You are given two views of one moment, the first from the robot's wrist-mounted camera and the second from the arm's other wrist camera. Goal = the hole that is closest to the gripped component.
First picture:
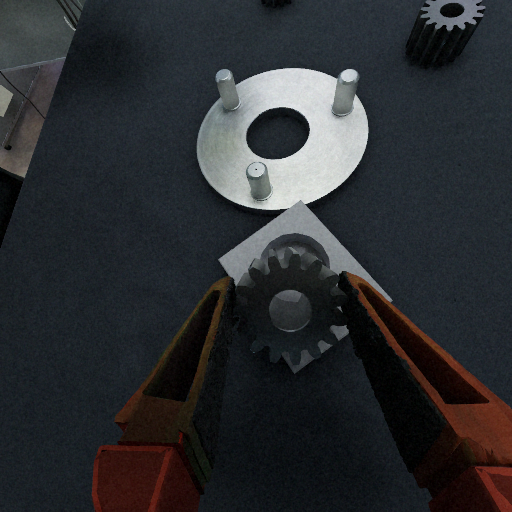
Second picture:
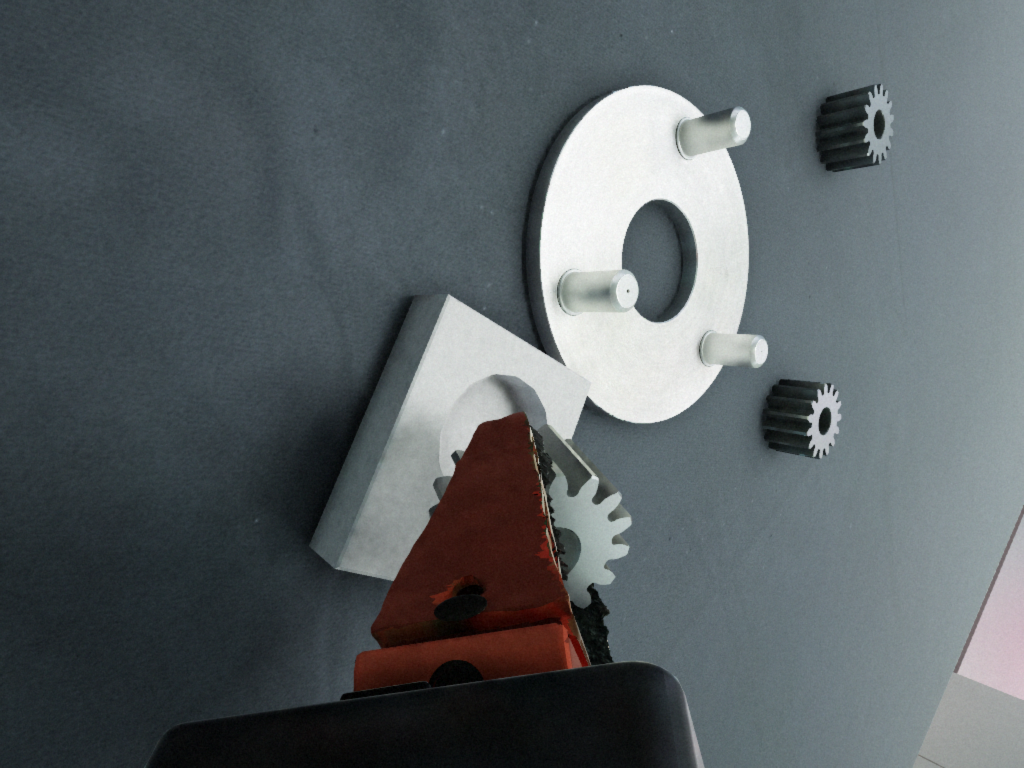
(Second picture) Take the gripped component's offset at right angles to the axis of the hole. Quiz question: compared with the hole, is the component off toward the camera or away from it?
Toward it
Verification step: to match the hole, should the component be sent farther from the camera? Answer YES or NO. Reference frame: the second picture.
YES
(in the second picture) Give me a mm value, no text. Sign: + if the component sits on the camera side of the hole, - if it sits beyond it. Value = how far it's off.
15.3
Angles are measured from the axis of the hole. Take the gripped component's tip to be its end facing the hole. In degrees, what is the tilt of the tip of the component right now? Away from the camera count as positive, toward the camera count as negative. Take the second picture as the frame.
+9.6°
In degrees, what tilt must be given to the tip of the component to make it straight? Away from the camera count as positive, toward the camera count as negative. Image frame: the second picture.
-9.6°
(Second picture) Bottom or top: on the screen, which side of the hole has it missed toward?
bottom
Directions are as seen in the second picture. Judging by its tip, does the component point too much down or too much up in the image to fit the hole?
up
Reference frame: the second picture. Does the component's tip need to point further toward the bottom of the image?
Yes
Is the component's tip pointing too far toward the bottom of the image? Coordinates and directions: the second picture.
No
